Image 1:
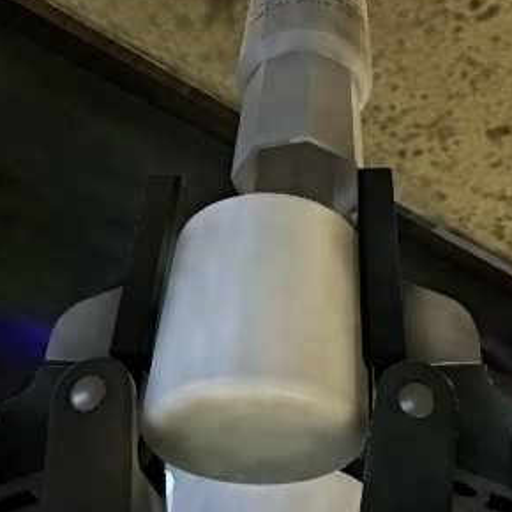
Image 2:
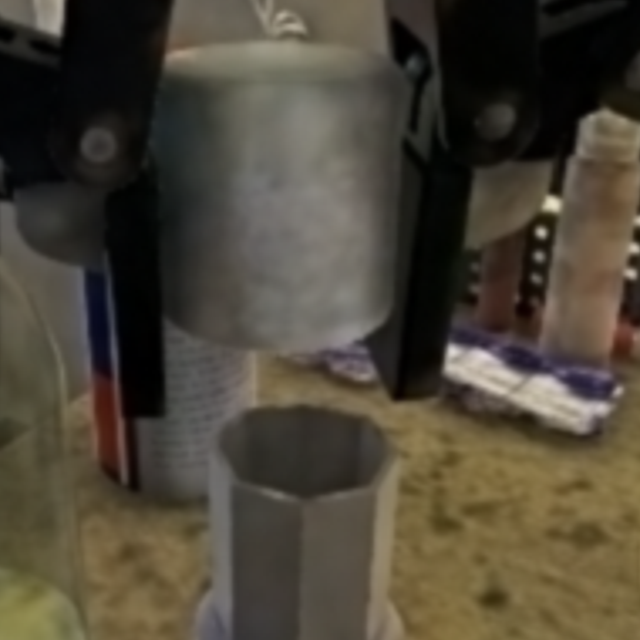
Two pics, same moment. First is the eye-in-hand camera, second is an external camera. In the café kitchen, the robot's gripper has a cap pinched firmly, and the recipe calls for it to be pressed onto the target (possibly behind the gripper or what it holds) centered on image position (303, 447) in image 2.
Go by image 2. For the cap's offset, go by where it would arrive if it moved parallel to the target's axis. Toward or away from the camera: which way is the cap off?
Away from the camera
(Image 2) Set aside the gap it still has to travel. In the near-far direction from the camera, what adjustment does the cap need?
Move it nearer the camera.
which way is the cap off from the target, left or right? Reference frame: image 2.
left
